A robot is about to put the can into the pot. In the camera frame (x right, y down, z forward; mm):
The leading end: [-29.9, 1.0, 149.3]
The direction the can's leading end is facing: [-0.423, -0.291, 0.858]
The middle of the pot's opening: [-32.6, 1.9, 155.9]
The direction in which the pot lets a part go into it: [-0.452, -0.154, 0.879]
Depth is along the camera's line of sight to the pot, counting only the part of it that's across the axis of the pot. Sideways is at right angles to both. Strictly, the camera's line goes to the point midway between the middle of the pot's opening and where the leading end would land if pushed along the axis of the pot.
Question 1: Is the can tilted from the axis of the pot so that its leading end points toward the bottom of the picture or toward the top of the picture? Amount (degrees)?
Up, 7 degrees

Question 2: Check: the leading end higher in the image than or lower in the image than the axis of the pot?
Higher

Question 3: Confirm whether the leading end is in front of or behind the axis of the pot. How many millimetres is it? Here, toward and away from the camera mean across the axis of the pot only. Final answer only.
In front, 1.5 mm
